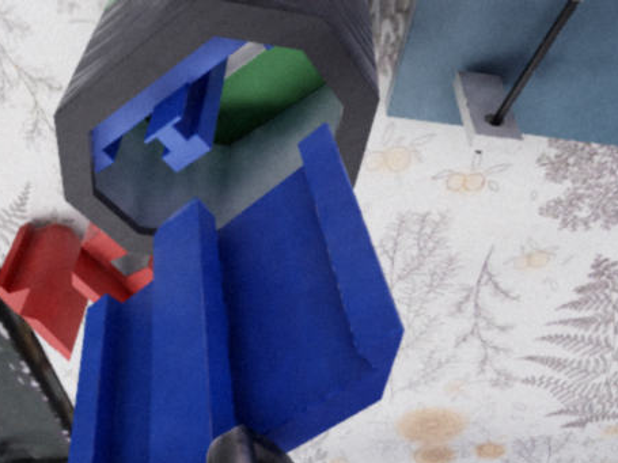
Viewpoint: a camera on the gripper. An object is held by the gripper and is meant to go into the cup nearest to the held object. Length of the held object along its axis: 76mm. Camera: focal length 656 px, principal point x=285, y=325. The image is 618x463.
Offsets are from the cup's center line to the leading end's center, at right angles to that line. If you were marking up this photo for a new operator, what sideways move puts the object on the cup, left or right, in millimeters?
Left, 2.2 mm
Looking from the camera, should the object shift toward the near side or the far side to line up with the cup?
Far side
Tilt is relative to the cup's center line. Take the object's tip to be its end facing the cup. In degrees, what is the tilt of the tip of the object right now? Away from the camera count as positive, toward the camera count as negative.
+6°
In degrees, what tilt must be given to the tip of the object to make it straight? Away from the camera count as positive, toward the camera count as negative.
-6°
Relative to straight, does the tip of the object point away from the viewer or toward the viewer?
away
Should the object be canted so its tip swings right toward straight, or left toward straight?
Right
